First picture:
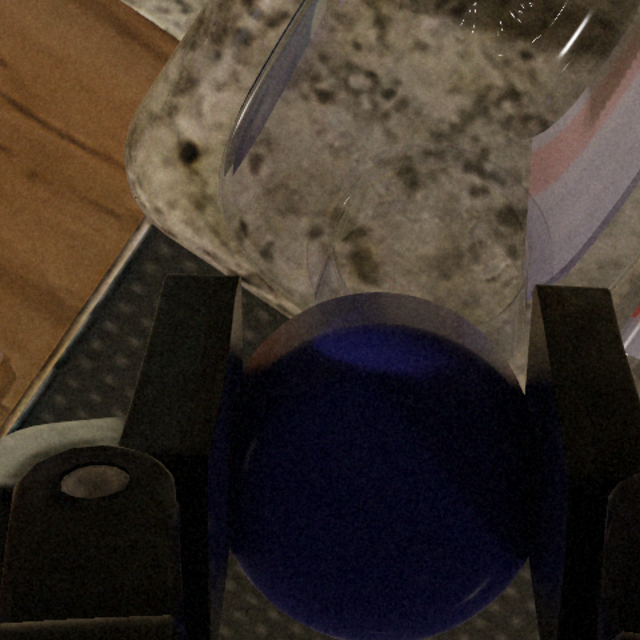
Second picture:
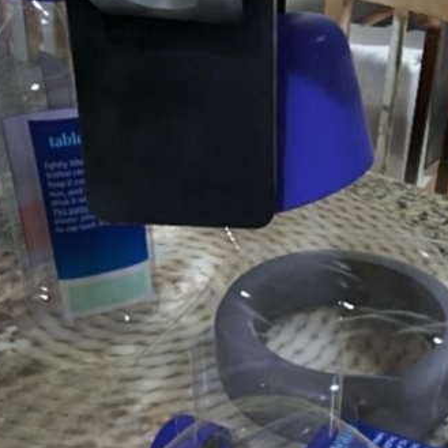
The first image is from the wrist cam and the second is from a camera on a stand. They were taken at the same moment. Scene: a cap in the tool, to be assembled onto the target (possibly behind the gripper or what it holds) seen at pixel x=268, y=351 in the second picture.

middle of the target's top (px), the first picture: [419, 308]
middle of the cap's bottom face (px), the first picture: [377, 441]
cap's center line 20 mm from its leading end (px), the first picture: [381, 498]
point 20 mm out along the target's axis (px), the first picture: [403, 387]
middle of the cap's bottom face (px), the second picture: [268, 180]
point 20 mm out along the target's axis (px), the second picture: [267, 246]
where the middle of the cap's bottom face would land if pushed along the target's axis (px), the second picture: [268, 357]
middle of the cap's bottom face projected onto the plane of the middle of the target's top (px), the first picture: [406, 309]
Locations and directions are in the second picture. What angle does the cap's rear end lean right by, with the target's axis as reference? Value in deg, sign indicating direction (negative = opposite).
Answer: -15
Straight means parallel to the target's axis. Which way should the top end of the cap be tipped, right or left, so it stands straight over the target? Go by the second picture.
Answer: It should be tipped right.
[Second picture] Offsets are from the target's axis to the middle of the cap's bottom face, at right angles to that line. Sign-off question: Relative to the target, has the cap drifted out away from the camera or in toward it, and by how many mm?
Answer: In toward the camera, 1.5 mm
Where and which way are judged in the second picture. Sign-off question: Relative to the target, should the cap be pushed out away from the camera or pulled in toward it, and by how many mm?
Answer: Out away from the camera, 1.5 mm
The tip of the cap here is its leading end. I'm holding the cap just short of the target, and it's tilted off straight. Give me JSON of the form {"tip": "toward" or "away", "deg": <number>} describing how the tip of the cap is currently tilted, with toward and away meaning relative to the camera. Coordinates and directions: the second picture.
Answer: {"tip": "toward", "deg": 8}
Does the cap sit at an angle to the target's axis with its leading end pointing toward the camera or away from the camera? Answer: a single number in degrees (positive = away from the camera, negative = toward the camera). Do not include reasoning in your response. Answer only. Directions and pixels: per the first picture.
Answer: 17
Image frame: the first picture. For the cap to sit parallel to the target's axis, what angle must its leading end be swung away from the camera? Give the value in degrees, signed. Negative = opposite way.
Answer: -17
